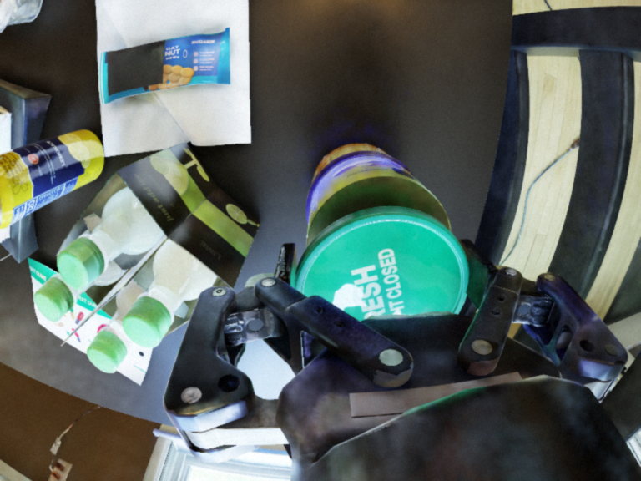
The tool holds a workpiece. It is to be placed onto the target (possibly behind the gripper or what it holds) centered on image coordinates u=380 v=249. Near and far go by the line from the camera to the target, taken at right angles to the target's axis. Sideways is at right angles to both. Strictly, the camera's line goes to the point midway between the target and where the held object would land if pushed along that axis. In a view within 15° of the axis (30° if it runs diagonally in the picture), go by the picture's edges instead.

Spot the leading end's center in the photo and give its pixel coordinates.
x=382, y=290
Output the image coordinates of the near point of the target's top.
x=358, y=180
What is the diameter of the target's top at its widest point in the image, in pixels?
146 px
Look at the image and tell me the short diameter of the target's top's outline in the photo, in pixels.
129 px
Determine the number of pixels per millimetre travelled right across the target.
1.8
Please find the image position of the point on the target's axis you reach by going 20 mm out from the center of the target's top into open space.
x=387, y=267
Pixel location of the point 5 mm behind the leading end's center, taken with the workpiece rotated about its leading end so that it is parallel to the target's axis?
x=384, y=296
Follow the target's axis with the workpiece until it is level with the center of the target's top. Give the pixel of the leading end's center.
x=375, y=263
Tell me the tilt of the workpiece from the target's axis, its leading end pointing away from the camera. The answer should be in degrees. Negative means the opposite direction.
0
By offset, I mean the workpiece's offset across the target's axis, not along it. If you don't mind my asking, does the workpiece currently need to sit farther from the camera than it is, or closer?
closer
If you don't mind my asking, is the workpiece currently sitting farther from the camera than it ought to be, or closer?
farther
